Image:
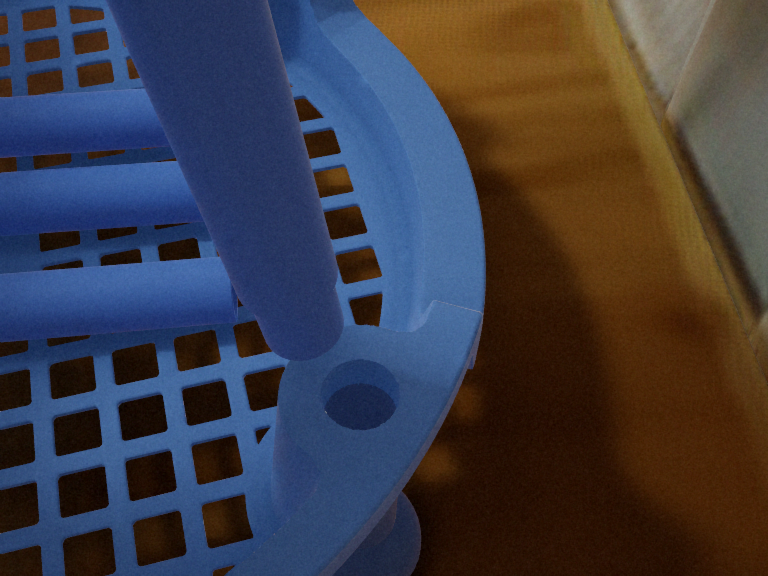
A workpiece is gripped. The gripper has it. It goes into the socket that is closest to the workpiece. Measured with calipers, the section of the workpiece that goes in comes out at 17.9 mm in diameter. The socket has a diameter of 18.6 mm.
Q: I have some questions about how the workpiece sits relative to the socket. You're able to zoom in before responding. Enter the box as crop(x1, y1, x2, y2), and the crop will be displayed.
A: crop(110, 140, 540, 570)
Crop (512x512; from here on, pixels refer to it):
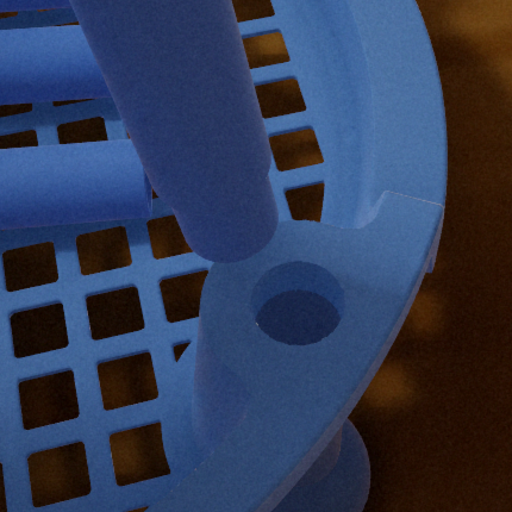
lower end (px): (231, 223)
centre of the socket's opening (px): (298, 302)
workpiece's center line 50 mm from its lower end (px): (170, 48)
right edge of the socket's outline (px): (345, 299)
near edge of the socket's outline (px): (300, 345)
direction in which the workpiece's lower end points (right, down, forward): [0.11, 0.55, 0.83]
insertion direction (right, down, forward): [-0.02, 0.57, 0.82]
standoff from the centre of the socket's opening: 22 mm
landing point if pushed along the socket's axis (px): (236, 279)
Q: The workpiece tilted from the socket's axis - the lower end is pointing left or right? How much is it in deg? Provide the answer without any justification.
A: right, 8°
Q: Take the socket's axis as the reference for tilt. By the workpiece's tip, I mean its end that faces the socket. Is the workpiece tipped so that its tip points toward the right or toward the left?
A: Its tip points toward the right.
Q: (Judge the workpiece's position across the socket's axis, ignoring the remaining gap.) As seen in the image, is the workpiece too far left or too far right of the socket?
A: Too far left
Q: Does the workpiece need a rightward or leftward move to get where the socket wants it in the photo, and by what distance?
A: Rightward, 12 mm
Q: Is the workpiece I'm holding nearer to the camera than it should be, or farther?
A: It's farther than it should be.
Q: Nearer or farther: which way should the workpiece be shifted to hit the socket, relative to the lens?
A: Nearer
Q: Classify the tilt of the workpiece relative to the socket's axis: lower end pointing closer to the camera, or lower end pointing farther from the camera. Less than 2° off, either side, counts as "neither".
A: neither
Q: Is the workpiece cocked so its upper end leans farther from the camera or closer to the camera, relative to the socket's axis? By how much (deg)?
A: 0°
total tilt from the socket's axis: 8°
